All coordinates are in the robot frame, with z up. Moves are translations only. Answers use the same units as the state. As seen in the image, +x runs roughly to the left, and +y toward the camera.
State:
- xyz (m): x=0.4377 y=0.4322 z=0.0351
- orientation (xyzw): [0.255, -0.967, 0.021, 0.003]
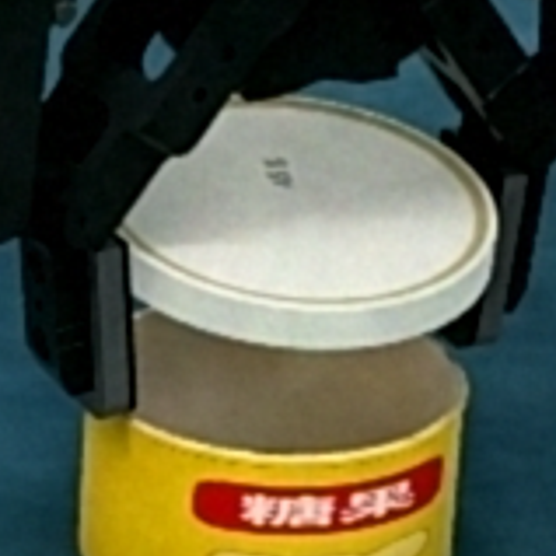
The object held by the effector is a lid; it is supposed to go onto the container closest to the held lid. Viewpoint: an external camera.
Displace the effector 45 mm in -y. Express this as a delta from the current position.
x=0.0000 y=-0.0450 z=0.0000

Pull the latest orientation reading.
[0.255, -0.967, 0.021, 0.003]
